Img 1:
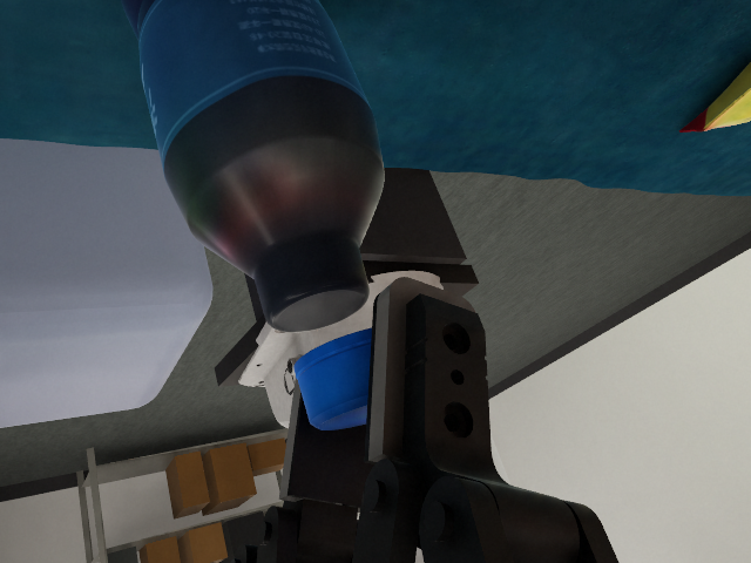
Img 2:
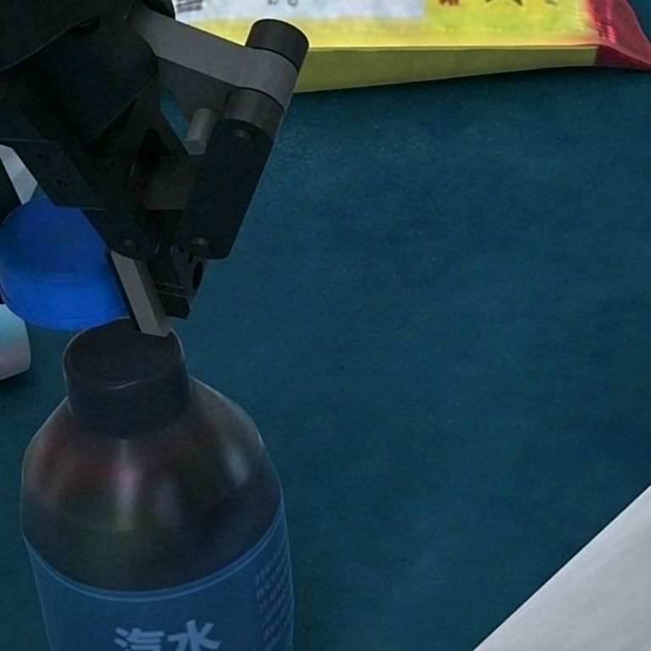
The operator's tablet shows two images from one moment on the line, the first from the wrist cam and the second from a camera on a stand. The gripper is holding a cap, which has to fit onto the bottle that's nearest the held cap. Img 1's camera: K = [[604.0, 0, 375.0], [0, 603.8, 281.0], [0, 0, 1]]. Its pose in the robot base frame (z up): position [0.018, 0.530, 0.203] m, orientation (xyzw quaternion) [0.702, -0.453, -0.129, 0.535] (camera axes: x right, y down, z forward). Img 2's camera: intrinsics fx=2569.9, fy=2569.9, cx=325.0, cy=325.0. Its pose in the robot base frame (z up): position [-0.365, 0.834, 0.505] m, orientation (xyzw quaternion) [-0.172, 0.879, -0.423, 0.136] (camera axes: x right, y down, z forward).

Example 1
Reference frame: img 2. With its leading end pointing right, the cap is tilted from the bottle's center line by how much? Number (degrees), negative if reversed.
-4
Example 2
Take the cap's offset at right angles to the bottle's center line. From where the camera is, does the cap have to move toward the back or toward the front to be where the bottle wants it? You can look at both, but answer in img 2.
front
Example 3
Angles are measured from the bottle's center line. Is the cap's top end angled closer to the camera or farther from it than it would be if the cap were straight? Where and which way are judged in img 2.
It's angled closer to the camera.
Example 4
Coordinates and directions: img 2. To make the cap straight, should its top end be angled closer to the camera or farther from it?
It should be angled farther from the camera.
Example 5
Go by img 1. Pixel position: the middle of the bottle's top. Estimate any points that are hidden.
(320, 311)
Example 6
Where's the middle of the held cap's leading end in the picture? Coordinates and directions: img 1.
(366, 348)
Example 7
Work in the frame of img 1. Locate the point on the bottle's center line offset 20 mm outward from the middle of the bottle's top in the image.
(342, 385)
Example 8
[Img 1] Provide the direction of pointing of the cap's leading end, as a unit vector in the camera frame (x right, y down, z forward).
[-0.27, -0.90, 0.34]
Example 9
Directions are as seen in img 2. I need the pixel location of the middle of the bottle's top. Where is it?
(120, 349)
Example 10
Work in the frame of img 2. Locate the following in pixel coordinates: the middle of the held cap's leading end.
(75, 283)
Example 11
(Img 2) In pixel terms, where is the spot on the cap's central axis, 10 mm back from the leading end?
(71, 248)
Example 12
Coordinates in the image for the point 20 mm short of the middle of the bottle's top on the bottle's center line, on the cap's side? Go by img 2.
(108, 279)
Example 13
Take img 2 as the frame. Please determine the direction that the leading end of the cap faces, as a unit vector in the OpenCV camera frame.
[0.02, 0.78, 0.63]
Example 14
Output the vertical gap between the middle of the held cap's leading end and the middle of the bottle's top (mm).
15.3 mm
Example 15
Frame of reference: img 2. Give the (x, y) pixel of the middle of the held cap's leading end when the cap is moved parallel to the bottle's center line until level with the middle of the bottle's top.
(85, 336)
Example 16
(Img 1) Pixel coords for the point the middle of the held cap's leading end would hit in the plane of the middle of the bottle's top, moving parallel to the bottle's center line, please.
(347, 291)
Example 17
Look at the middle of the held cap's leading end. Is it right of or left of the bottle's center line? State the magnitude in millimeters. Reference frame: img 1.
Right, 7.9 mm
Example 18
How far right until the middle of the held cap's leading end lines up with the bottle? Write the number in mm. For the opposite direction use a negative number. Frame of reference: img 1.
-7.9
